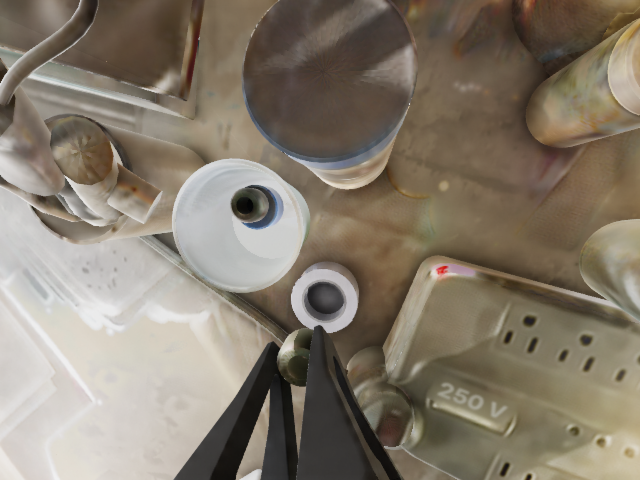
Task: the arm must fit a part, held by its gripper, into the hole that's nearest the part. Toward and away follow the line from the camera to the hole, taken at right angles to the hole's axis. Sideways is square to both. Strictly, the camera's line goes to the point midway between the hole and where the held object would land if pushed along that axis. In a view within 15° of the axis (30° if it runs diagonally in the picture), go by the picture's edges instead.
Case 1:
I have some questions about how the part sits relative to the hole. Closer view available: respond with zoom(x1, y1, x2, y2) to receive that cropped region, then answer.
zoom(230, 250, 370, 390)
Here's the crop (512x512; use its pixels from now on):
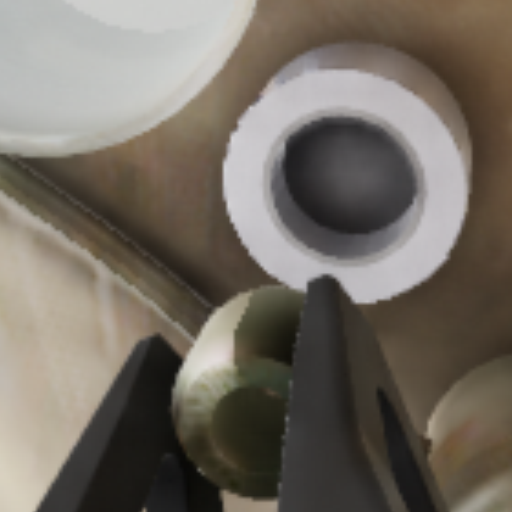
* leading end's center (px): (281, 358)
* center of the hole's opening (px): (343, 188)
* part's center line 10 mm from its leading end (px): (267, 398)
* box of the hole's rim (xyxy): [270, 115, 418, 259]
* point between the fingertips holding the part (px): (254, 330)
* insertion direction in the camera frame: [0.16, -0.14, 0.98]
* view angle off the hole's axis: 22.1°
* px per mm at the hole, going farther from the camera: 5.6
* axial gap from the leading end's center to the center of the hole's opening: 29 mm
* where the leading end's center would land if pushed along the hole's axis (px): (315, 270)
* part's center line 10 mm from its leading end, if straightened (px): (266, 397)
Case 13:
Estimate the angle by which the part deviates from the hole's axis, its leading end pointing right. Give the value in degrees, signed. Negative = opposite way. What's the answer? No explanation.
-0.9
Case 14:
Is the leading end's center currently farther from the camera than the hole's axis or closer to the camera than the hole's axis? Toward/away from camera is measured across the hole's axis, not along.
farther
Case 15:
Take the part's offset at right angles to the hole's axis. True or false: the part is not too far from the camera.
False
